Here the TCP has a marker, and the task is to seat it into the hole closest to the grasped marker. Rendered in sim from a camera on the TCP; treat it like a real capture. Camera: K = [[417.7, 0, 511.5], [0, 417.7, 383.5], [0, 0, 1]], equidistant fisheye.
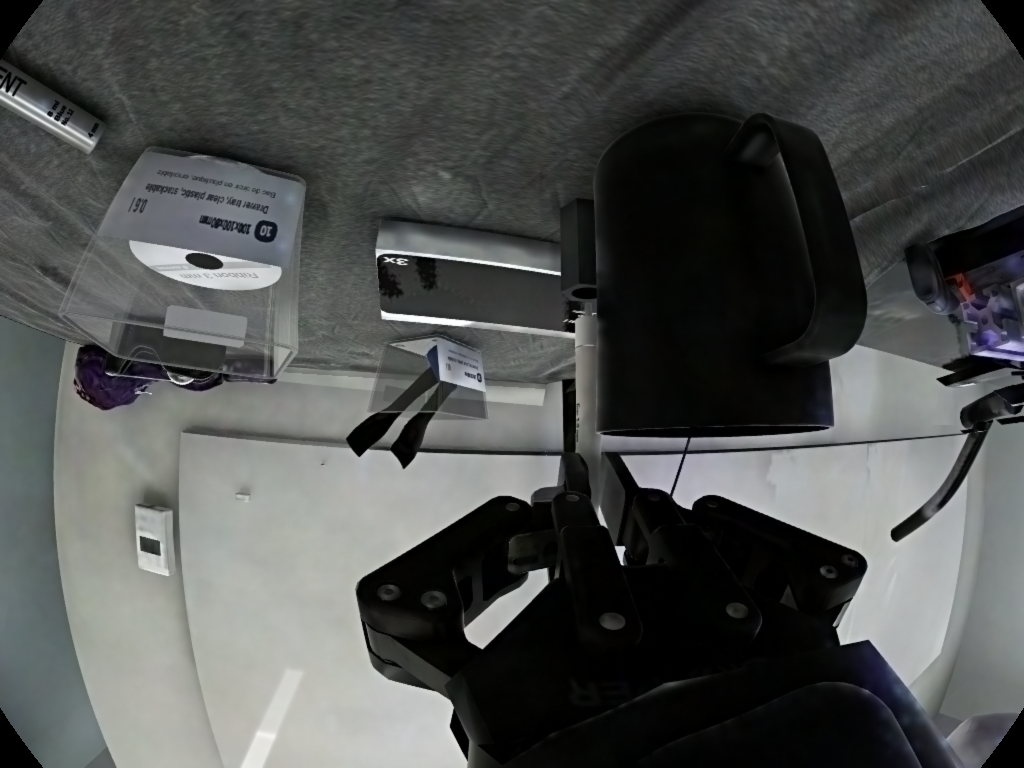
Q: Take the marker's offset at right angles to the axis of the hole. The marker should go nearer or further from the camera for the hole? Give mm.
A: Nearer, 3 mm.
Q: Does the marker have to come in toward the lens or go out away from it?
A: in
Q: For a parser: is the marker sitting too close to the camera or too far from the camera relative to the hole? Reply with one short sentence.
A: It is too far from the camera.
